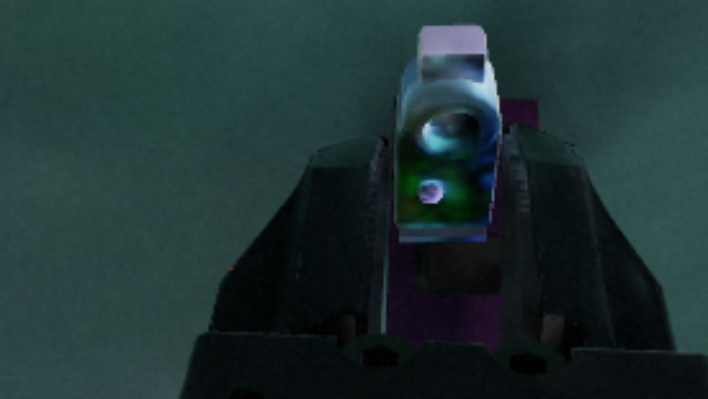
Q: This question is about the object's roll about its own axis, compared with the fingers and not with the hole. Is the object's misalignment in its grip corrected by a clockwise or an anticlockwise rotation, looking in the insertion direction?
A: Clockwise

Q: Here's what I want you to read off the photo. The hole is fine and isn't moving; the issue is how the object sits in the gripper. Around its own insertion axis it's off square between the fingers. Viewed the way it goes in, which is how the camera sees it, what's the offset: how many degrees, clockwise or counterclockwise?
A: 5 degrees counterclockwise

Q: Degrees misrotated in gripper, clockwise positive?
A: -5°

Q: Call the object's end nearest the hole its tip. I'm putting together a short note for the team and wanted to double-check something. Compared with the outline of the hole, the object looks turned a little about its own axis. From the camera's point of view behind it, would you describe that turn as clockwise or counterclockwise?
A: Counterclockwise

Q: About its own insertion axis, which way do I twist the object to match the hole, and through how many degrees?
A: Clockwise, through 3 degrees.

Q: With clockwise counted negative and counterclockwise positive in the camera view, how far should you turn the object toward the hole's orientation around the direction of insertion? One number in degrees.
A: -3°

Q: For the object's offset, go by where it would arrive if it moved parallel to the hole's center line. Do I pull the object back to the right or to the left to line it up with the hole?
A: right

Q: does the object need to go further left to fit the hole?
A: no

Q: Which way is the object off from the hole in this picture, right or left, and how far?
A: Left, 4.6 mm
